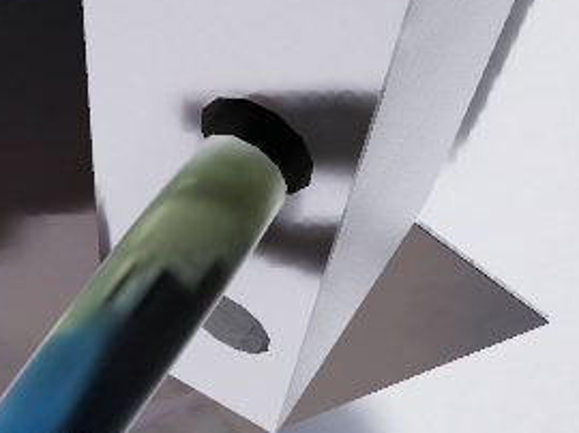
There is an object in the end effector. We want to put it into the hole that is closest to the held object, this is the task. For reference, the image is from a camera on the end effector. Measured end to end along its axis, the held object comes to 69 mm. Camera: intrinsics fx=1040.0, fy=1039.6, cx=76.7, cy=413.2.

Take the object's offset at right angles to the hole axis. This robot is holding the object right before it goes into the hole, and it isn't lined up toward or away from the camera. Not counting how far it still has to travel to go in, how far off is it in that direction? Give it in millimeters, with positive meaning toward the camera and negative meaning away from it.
+5.2 mm
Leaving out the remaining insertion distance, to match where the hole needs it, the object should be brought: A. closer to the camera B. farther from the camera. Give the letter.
B
